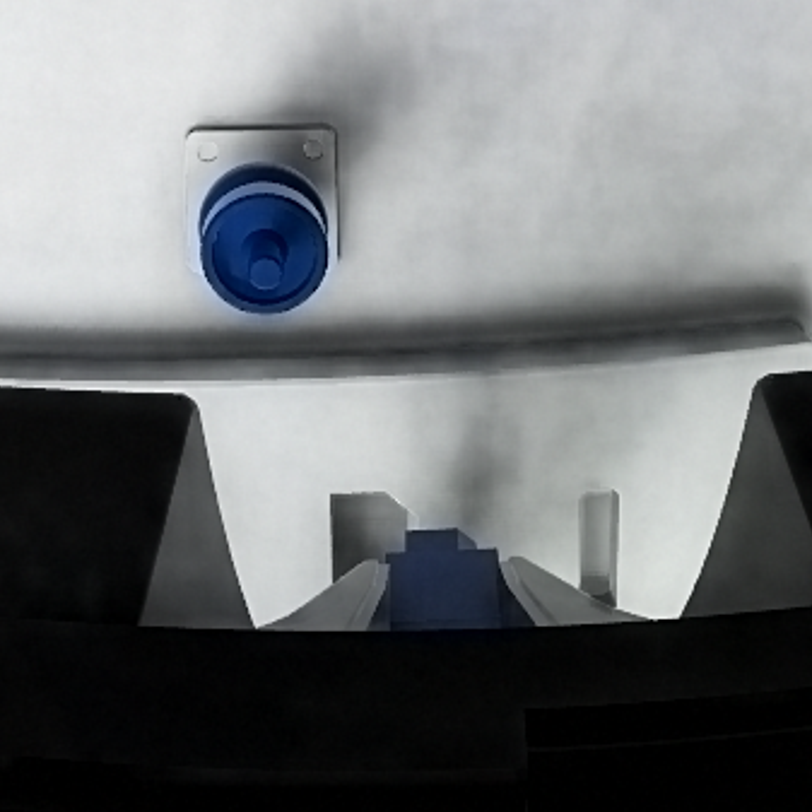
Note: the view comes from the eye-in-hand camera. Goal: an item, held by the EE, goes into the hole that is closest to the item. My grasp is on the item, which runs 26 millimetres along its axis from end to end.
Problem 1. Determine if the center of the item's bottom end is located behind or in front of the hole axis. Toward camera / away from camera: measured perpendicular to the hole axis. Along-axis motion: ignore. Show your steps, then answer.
Leading end at (443, 591), hole at (374, 561)
Gap along the axis ≈ 8.4 mm
Pushed straight in, it lands at (435, 561)
Its miss has a component of 12.3 px away from the viewer
Scale that way ≈ 7.21 px/mm
Offset = 12.3 / 7.21 = 1.7 mm
Answer: Behind
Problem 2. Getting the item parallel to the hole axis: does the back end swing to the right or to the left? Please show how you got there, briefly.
Leading end at (443, 591)
10 mm back along its center line: (445, 631)
If it were straight, that would be at (454, 630)
The difference has a component of 9.5 px to the left
At about 9.24 px/mm, that's 9.5 / 9.24 = 1.0 mm
Its back end leans asin(1.0 / 10) = 6° that way, so its leading end points to the right
Answer: Right
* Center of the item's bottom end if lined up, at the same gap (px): (380, 591)
